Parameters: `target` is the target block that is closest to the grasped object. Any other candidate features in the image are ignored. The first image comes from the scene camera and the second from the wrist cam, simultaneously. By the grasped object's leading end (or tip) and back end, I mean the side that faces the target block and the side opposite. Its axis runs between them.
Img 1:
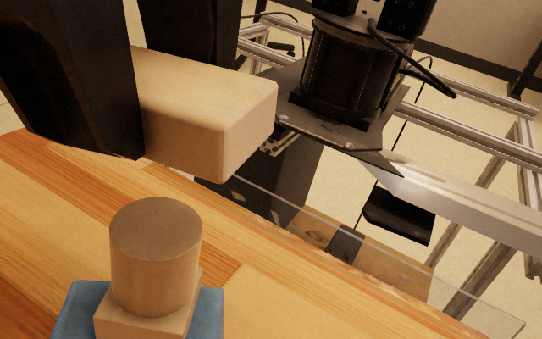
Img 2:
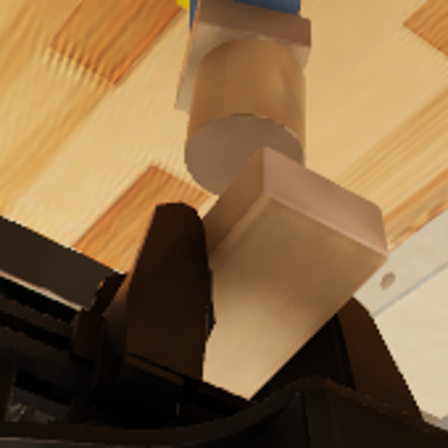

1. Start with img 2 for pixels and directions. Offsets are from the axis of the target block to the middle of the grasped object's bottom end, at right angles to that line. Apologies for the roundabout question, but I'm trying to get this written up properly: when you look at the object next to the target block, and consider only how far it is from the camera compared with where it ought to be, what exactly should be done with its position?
Move it farther from the camera
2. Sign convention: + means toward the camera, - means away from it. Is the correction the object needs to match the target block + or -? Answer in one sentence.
The correction is -.
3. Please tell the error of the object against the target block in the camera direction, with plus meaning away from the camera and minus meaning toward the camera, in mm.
-3.8 mm
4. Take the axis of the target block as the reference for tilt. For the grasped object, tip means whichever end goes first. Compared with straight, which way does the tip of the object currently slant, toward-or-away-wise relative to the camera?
Away from the camera
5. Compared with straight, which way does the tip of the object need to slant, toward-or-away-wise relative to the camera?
Toward the camera
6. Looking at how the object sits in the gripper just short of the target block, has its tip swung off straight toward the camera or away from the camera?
Its tip has swung 7° away from the camera.
